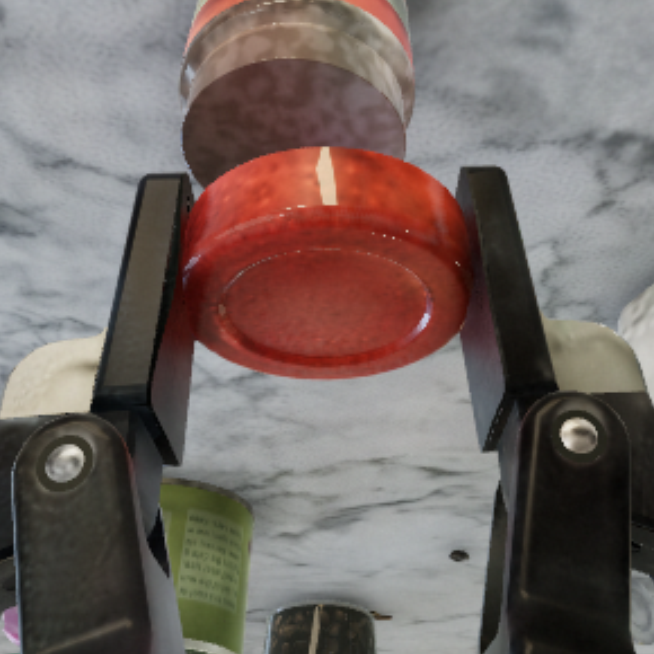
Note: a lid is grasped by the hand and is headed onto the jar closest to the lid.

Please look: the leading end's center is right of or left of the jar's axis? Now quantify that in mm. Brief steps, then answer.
Leading end at [327, 242], jar at [294, 149]
Gap along the axis ≈ 21.4 mm
Pushed straight on, it lands at [328, 150]
Its miss has a component of 34.0 px right
Scale that way ≈ 5.64 px/mm
Offset = 34.0 / 5.64 = 6.0 mm
Answer: Right, 6.0 mm

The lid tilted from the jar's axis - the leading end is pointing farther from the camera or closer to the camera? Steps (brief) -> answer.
If it were straight, the lid would be seen about 50° from end-on
It's seen about 53° from end-on
Its rear end leans 53 - 50 = 3° farther from the camera, so its leading end points closer to the camera
Answer: Closer
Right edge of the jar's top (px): [406, 153]
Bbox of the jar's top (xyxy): [179, 58, 406, 223]
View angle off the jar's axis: 43°
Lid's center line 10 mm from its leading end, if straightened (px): [327, 294]
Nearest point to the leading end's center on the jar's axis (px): [289, 242]
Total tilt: 3°
